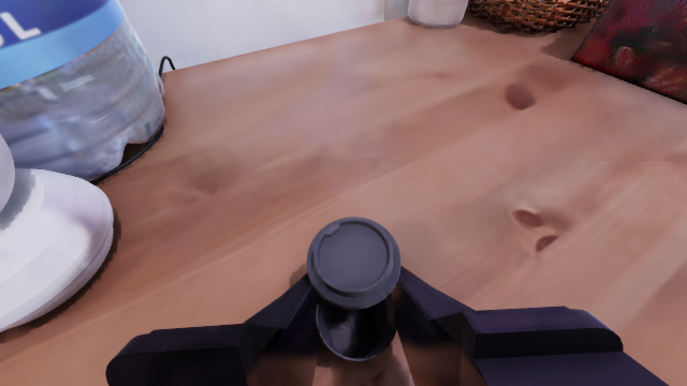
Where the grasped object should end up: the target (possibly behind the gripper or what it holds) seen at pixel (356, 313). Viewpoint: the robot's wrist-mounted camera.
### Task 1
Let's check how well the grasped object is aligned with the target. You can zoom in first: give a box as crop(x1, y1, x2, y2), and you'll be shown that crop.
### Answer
crop(210, 86, 510, 386)
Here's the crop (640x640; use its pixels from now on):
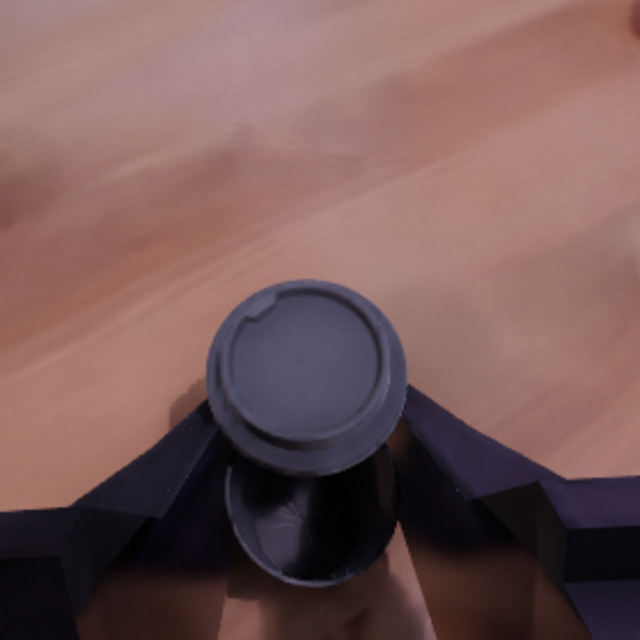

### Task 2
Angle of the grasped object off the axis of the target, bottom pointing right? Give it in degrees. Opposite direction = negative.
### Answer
+3

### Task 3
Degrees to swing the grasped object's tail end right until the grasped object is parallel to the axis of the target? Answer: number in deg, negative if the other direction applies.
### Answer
+3

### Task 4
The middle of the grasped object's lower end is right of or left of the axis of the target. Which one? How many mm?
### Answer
left, 3 mm

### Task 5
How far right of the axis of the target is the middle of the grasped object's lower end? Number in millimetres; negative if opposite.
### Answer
-3

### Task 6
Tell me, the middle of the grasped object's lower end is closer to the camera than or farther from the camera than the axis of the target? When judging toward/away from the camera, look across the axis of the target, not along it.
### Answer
farther

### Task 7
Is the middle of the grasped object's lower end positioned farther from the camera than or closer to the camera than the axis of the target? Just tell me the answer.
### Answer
farther
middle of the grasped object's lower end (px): [305, 372]
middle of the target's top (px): [312, 484]
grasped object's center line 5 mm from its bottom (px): [304, 361]
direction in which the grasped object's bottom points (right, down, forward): [0.06, 0.58, 0.82]
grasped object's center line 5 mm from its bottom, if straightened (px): [306, 360]
